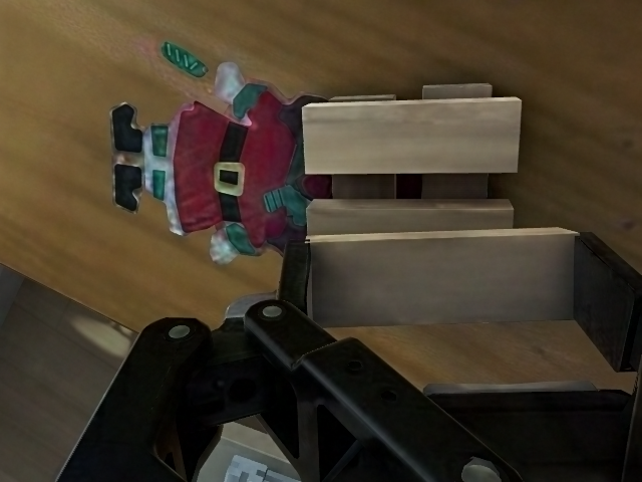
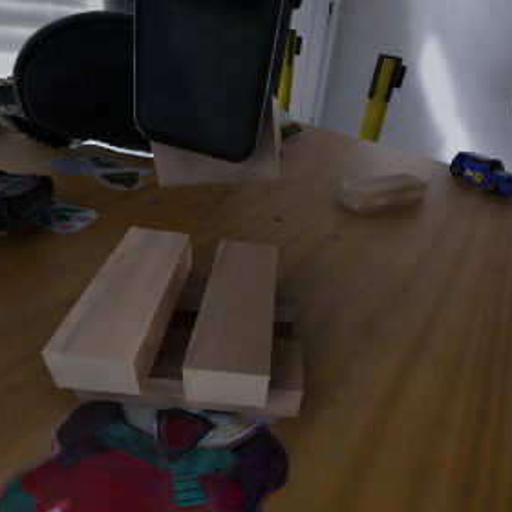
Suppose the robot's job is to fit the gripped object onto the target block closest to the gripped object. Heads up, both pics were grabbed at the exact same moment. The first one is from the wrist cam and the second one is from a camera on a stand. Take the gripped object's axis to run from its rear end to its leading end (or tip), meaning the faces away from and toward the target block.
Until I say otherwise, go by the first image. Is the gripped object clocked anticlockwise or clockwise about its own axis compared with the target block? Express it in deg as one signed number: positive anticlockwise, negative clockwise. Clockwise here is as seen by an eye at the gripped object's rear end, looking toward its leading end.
0

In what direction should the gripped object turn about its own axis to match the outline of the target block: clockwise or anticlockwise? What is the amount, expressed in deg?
0°

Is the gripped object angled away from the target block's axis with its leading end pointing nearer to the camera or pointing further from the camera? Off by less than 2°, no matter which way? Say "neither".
Further

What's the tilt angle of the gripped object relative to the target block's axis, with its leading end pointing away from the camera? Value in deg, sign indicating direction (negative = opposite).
11

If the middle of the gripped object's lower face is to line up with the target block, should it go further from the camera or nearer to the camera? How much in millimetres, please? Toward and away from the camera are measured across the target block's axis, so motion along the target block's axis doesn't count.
4 mm further

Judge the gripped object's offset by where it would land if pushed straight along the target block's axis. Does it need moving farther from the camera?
Yes.

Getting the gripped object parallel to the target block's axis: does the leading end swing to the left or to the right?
Right

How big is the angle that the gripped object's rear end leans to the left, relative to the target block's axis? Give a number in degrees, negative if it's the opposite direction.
-10

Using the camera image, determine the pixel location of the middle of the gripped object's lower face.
[432, 271]

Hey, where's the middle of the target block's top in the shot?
[406, 240]

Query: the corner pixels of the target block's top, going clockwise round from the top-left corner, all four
[305, 207], [515, 208], [510, 274], [308, 269]

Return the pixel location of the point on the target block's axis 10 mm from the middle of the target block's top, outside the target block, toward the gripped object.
[405, 249]

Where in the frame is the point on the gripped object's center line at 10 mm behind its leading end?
[439, 278]

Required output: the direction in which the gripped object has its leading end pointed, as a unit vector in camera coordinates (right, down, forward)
[0.01, -0.13, 0.99]

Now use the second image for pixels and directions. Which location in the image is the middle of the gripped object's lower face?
[238, 161]

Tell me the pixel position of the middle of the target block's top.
[240, 293]

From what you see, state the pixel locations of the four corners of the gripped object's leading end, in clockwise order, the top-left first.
[159, 186], [217, 151], [281, 147], [277, 179]

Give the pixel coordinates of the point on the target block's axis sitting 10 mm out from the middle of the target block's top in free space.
[241, 269]

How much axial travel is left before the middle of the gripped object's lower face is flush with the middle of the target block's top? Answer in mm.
40 mm

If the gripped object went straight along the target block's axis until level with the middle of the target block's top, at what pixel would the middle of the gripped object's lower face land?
[233, 277]

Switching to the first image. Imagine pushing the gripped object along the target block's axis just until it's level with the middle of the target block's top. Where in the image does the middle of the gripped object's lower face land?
[432, 231]

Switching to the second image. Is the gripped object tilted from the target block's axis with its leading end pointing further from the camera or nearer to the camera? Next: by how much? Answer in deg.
11° nearer

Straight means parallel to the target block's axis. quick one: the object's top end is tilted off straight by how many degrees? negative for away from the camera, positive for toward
-11°

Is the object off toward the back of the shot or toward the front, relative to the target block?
Toward the back
